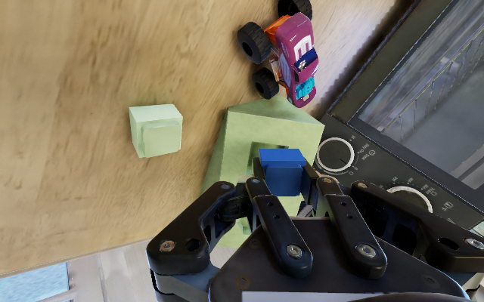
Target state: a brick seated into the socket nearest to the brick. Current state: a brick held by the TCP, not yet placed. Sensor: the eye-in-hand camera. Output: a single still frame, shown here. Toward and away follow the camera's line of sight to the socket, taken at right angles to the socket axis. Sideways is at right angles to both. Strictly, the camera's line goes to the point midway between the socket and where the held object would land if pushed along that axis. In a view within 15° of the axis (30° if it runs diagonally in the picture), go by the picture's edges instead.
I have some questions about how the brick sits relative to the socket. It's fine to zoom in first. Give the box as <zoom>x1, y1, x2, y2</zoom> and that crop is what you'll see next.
<zoom>230, 80, 330, 180</zoom>
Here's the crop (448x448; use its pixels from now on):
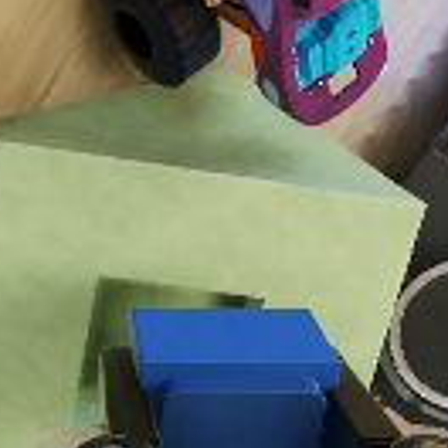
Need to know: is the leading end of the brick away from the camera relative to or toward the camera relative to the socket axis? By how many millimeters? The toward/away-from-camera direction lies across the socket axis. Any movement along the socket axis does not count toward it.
toward, 5.3 mm
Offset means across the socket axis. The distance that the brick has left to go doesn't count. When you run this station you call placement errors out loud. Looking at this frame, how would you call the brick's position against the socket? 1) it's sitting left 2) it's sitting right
2
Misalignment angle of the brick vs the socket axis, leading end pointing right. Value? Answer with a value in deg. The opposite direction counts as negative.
1.8
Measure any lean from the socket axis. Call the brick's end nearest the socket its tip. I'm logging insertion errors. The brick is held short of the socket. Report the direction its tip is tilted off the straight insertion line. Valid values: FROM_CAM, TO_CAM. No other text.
TO_CAM
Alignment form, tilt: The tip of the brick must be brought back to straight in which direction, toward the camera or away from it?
The tip must be brought back 4.7° away from the camera.
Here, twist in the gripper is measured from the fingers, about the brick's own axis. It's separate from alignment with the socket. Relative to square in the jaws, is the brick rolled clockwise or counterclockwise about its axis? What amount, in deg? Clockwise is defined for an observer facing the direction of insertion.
clockwise, 0.4°
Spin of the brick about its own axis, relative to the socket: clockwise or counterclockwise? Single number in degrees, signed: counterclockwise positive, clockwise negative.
8.2
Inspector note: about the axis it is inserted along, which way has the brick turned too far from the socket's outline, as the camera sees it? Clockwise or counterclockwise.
counterclockwise
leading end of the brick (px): [213, 385]
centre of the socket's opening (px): [165, 363]
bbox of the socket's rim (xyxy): [70, 275, 265, 445]
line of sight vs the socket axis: 26.0°
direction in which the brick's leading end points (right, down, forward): [-0.01, -0.46, 0.89]
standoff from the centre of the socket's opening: 25.7 mm
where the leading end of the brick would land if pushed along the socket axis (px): [191, 331]
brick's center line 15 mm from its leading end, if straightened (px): [228, 423]
